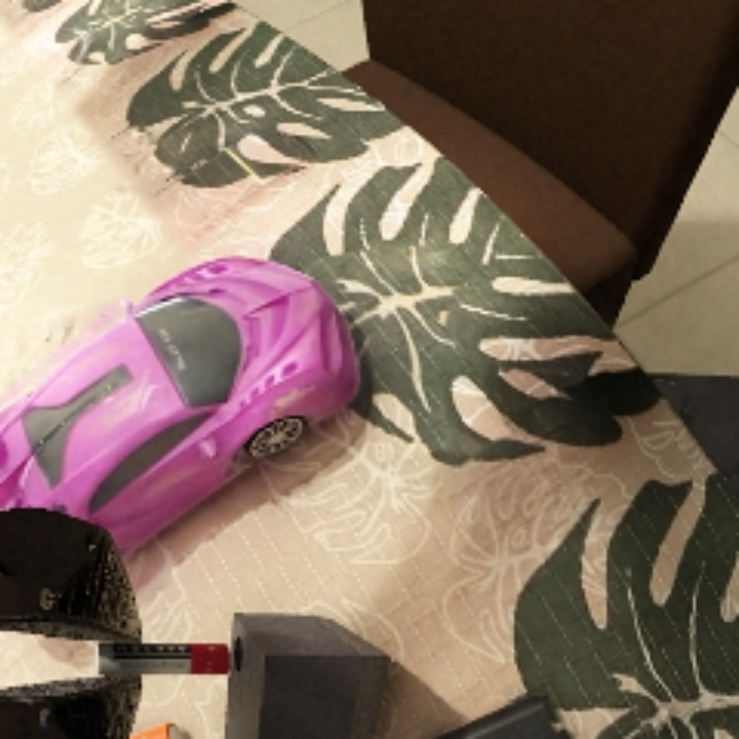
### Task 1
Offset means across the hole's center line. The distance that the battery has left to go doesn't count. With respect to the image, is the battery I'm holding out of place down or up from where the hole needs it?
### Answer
down
